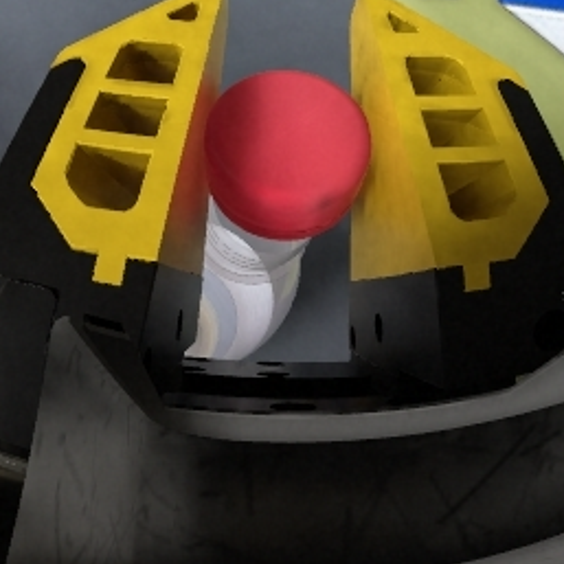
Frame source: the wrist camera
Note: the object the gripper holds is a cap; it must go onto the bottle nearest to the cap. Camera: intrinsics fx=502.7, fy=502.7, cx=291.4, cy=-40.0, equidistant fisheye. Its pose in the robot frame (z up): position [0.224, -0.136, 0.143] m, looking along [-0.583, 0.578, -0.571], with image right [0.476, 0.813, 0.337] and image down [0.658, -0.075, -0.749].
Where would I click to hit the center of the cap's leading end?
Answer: (283, 172)
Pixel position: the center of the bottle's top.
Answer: (263, 207)
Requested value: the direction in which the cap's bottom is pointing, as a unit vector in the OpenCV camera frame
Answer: [-0.08, 0.80, 0.59]
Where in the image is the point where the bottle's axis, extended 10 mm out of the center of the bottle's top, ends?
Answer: (276, 190)
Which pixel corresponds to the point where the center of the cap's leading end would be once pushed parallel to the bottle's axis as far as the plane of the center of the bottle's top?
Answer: (252, 213)
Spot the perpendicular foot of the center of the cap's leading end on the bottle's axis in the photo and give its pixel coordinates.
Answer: (295, 166)
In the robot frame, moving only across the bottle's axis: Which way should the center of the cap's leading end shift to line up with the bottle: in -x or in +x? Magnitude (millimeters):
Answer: -x, 0.5 mm
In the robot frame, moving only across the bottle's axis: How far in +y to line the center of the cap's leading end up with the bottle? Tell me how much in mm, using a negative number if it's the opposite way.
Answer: 3.5
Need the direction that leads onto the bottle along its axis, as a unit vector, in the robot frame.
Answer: [0.00, 0.00, -1.00]
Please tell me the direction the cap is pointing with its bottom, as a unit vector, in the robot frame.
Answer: [0.15, 0.21, -0.97]
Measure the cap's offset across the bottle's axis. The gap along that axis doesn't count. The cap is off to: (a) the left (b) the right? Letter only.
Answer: a
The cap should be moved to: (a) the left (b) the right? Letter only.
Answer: b
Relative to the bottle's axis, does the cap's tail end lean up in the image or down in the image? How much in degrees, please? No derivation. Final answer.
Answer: Up, 1.0 degrees
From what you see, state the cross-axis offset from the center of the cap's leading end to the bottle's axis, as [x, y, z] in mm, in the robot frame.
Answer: [-0.5, 3.5, 0.0]
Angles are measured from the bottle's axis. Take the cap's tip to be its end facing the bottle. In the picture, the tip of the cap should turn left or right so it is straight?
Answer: left
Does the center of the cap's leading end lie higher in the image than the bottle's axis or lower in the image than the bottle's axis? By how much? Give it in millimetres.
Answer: Lower, 2.2 mm
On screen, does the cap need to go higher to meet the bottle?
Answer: Yes
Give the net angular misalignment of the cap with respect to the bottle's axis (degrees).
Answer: 15.0 degrees
